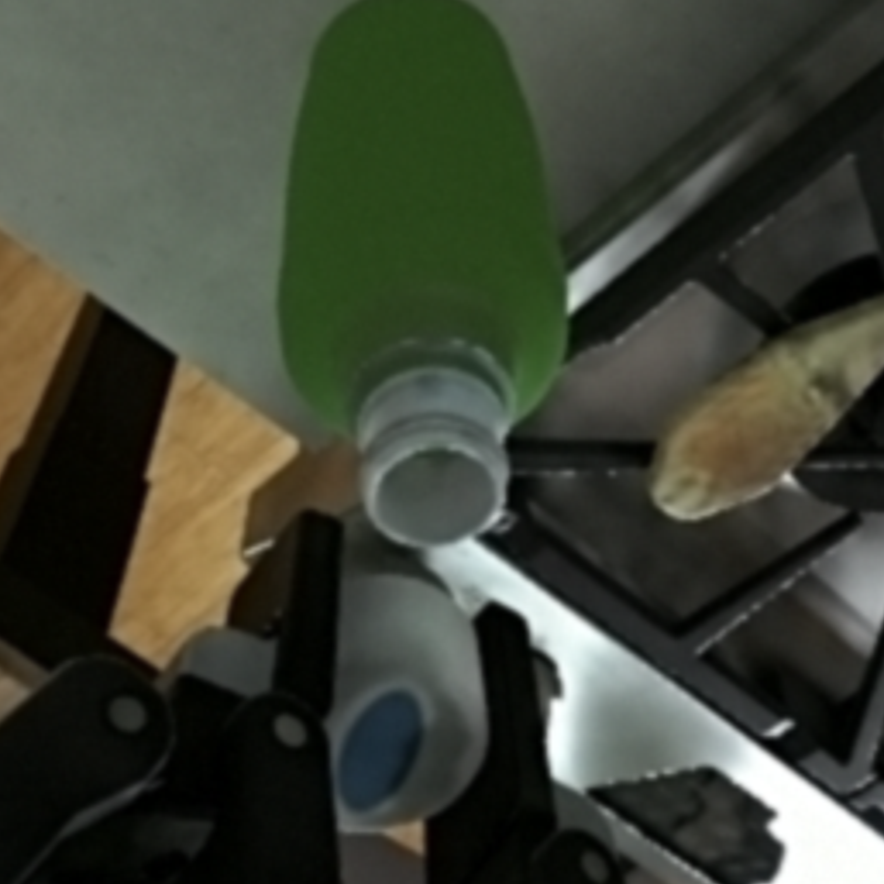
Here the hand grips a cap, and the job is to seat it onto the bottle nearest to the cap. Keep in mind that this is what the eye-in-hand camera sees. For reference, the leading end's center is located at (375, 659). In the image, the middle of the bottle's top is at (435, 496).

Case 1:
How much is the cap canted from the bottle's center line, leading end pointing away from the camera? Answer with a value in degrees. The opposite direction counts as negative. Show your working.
If it were straight, the cap would be seen about 50° from end-on
It's seen about 42° from end-on
Its rear end leans 50 - 42 = 8° nearer to the camera, so its leading end points further from the camera
Final answer: 8
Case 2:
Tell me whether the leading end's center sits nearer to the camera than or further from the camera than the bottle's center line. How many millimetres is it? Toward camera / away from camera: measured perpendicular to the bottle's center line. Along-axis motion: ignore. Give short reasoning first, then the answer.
Leading end at (375, 659), bottle at (435, 496)
Gap along the axis ≈ 40.8 mm
Pushed straight on, it lands at (378, 469)
Its miss has a component of 29.4 px nearer to the camera
Scale that way ≈ 4.3 px/mm
Offset = 29.4 / 4.3 = 6.8 mm
Final answer: Nearer, 6.8 mm
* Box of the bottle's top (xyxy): [363, 440, 505, 549]
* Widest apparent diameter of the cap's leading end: 208 px
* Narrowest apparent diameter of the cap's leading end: 165 px
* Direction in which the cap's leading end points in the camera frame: [-0.15, -0.32, 0.94]
